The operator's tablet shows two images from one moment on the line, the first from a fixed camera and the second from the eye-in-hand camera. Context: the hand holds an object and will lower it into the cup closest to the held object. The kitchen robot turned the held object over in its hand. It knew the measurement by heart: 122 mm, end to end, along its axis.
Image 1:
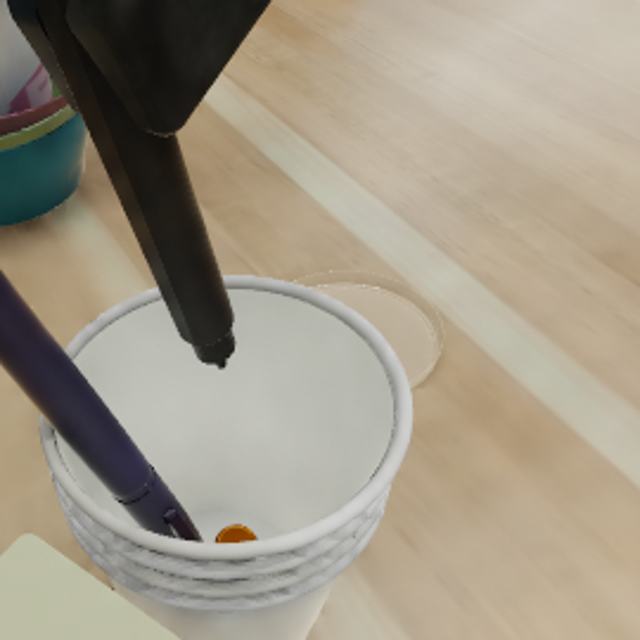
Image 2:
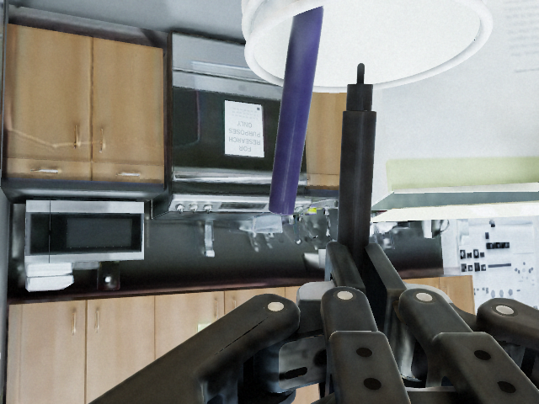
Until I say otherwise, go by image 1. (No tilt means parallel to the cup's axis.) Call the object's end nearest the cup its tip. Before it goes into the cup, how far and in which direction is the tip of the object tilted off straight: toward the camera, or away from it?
10.2° away from the camera
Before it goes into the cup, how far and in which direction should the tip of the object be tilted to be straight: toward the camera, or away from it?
10.2° toward the camera
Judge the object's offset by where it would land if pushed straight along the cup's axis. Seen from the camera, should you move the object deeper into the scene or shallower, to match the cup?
Shallower
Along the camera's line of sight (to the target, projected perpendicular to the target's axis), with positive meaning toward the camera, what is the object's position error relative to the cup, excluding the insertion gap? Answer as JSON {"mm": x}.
{"mm": -3.7}
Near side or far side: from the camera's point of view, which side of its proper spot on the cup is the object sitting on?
Far side
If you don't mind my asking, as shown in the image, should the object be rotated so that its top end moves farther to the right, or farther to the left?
Its top end should move 12.3° farther to the right.
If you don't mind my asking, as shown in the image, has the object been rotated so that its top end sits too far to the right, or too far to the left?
Its top end sits 12.3° too far to the left.
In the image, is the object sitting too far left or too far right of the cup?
Right
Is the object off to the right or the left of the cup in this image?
The right
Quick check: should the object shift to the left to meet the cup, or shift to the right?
It should shift to the left.
